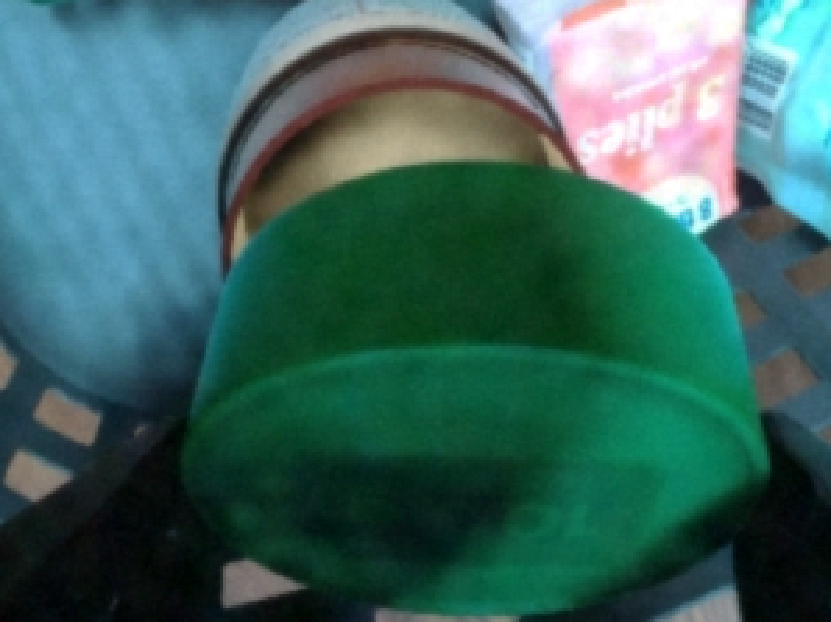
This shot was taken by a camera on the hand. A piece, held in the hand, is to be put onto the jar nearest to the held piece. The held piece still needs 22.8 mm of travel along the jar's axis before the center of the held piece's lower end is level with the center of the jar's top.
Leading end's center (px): x=476, y=358
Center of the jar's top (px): x=415, y=266
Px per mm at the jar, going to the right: 6.6
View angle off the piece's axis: 53°
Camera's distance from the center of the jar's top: 12.8 cm
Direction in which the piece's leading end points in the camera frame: [0.01, -0.60, 0.80]
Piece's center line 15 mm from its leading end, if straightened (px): x=501, y=428
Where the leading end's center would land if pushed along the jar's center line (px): x=448, y=277
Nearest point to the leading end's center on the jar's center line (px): x=438, y=346

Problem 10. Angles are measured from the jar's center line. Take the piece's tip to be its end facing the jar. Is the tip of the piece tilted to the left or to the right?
The tip is tilted to the right.

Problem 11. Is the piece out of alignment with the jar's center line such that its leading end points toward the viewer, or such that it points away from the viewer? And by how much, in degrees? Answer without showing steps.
16° toward

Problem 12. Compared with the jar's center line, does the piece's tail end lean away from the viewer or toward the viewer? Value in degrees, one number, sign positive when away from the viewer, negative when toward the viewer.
16

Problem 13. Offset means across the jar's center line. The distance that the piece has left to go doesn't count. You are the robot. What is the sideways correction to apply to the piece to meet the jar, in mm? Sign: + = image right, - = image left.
-4.3 mm

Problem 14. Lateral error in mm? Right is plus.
4.3 mm

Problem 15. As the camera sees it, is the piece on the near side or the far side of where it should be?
the far side

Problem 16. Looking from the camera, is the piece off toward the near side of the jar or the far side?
Far side
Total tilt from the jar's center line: 22°
